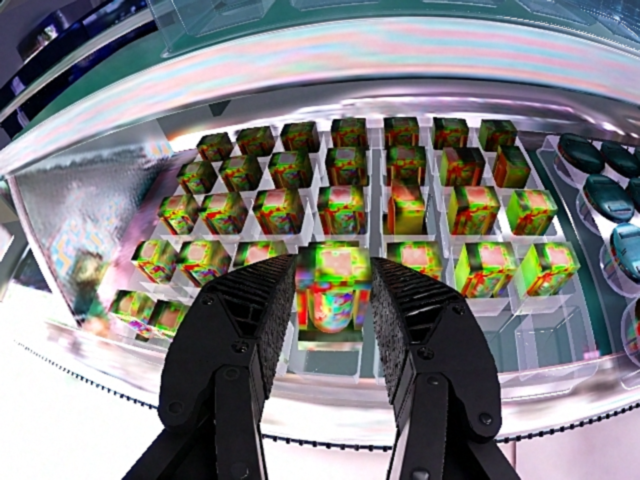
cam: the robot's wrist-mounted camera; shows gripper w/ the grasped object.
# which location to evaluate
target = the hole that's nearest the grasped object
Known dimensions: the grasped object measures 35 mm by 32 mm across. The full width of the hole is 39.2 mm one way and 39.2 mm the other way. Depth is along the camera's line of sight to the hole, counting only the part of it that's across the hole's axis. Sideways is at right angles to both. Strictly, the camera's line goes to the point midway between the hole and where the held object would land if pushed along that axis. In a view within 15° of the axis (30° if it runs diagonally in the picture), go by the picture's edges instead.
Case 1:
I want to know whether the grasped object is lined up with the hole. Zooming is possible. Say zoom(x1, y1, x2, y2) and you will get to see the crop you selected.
zoom(230, 220, 420, 410)
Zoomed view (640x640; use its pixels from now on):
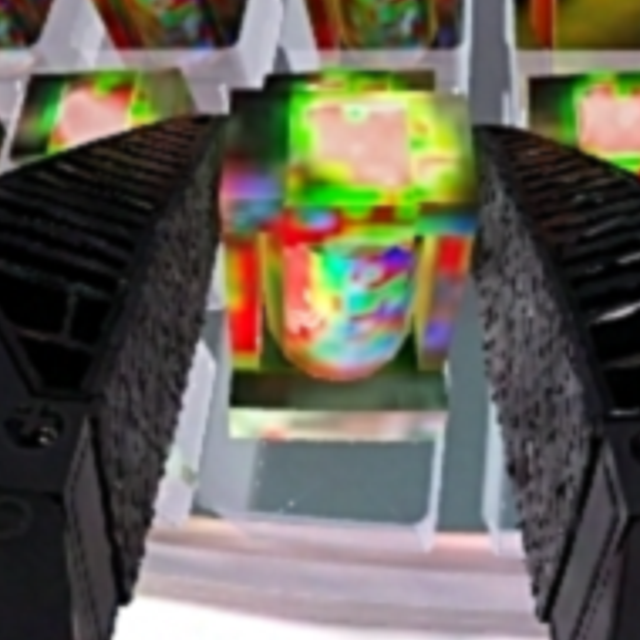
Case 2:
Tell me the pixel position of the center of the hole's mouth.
[322, 405]
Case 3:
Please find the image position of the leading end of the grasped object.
[335, 361]
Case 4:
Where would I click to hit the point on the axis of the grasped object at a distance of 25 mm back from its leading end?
[341, 271]
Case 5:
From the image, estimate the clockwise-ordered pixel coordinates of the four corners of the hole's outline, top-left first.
[228, 293], [449, 303], [430, 528], [188, 505]
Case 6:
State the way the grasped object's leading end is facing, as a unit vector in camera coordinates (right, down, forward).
[-0.01, 0.75, 0.66]
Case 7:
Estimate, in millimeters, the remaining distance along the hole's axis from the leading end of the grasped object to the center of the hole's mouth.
7.7 mm
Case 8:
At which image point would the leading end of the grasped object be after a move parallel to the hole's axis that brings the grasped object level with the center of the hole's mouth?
[341, 376]
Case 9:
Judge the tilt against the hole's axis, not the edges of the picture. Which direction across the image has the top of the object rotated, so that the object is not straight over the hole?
Right
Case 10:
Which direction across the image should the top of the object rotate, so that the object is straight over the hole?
Left
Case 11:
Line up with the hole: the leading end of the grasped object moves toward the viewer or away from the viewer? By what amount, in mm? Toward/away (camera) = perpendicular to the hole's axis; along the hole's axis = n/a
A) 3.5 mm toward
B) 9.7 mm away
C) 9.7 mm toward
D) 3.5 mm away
A
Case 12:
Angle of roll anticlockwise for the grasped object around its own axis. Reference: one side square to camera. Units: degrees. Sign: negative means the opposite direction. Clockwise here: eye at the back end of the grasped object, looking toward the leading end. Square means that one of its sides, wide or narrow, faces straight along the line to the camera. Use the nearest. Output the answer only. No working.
3
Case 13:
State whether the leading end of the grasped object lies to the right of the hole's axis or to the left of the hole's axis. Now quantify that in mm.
5.0 mm right
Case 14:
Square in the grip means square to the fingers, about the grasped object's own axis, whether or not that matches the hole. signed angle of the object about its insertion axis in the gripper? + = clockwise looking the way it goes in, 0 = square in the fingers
-2°
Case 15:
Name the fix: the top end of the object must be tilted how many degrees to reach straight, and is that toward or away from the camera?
6 degrees toward the camera
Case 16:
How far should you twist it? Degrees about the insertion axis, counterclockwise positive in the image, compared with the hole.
-8
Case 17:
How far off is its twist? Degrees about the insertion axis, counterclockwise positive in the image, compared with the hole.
+8
